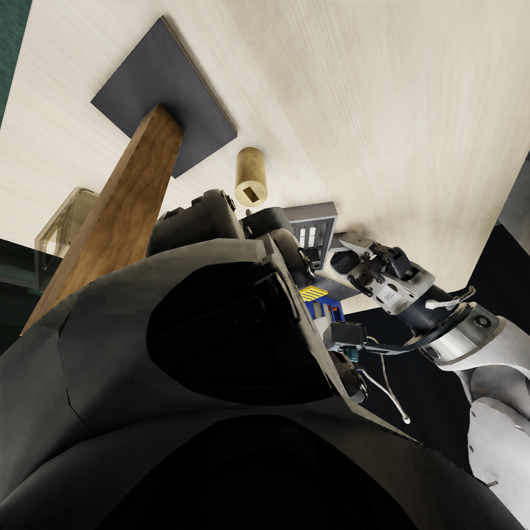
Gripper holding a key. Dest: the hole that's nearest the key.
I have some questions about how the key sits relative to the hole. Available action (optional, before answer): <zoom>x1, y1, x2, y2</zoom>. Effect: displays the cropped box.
<zoom>200, 160, 300, 260</zoom>
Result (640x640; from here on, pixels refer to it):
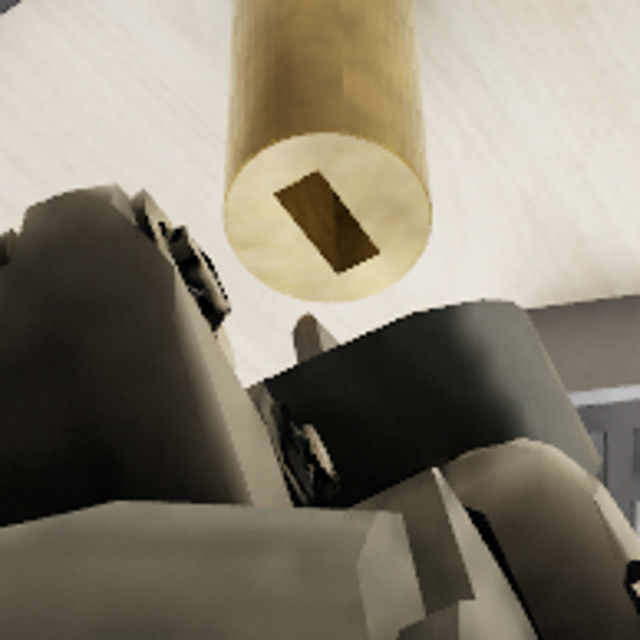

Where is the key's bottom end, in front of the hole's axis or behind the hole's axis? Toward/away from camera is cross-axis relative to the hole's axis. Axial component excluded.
behind

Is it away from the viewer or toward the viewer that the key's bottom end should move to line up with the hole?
toward
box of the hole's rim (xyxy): [272, 169, 381, 275]
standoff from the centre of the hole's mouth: 17.0 mm

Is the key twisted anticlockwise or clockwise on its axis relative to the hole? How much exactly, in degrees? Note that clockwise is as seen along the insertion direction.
0°
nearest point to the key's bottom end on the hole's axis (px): (329, 310)

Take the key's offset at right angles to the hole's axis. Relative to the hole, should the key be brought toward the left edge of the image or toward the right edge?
It should be brought toward the right edge.

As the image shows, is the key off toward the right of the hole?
No
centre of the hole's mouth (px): (328, 224)

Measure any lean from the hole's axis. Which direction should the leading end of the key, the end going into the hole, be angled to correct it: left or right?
right
